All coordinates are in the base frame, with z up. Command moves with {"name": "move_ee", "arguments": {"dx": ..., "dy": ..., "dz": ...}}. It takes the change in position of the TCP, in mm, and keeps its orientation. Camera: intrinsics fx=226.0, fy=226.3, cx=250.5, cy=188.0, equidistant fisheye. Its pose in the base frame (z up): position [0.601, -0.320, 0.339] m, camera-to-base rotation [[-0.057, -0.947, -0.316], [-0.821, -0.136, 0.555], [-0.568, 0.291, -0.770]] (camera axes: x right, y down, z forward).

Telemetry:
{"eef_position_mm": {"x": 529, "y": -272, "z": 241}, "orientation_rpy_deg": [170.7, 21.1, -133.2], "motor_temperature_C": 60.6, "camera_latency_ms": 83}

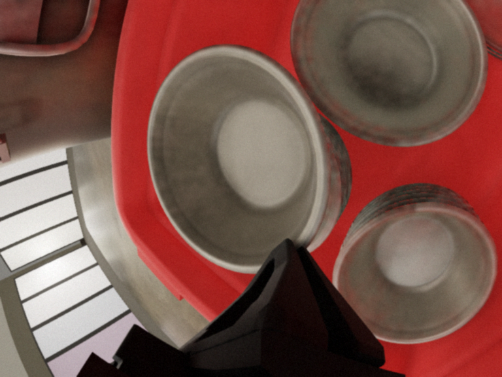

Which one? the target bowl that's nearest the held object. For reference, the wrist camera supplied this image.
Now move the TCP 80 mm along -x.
{"name": "move_ee", "arguments": {"dx": -80, "dy": 0, "dz": 0}}
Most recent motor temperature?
60.6 C
